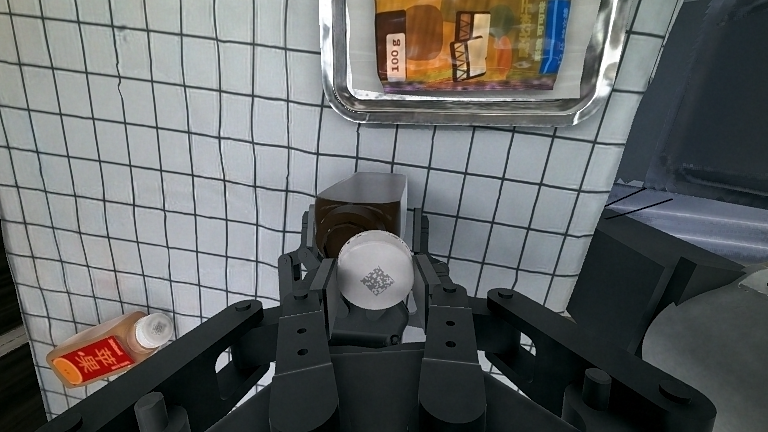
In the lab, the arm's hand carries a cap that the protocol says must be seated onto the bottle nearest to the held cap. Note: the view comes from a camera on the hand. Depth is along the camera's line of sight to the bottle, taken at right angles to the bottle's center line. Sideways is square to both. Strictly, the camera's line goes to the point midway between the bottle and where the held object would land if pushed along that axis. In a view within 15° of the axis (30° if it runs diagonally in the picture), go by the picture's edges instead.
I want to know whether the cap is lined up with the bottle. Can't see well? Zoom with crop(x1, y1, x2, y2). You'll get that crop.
crop(260, 160, 460, 360)
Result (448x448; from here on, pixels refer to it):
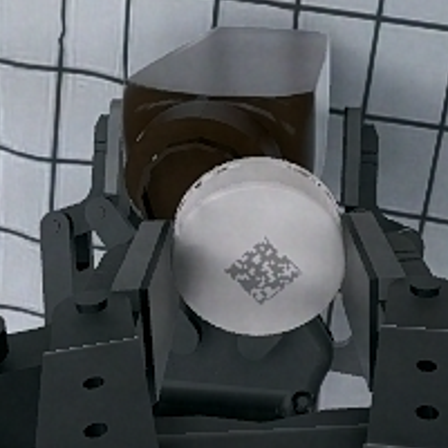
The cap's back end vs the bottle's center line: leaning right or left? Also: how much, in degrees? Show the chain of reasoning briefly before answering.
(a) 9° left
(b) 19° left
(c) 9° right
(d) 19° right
Leading end at (258, 234)
10 mm back along its center line: (258, 257)
If it were straight, that would be at (252, 253)
The difference has a component of 7.3 px right
At about 4.61 px/mm, that's 7.3 / 4.61 = 1.6 mm
Its back end leans asin(1.6 / 10) = 9° that way, so its leading end points left
Answer: c
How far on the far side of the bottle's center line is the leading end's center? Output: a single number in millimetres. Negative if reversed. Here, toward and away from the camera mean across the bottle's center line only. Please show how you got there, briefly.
Leading end at (258, 234), bottle at (196, 202)
Gap along the axis ≈ 23.7 mm
Pushed straight on, it lands at (270, 195)
Its miss has a component of 35.3 px towards the camera
Scale that way ≈ 3.46 px/mm
Offset = 35.3 / 3.46 = 10.2 mm
Answer: -10.2
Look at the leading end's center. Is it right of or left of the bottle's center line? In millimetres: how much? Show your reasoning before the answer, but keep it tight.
Leading end at (258, 234), bottle at (196, 202)
Gap along the axis ≈ 23.7 mm
Pushed straight on, it lands at (270, 195)
Its miss has a component of 64.6 px right
Scale that way ≈ 3.77 px/mm
Offset = 64.6 / 3.77 = 17.1 mm
Answer: Right, 17.1 mm
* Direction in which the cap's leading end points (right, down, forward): [-0.04, -0.35, 0.94]
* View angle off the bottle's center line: 26°
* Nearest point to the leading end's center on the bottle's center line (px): (175, 240)
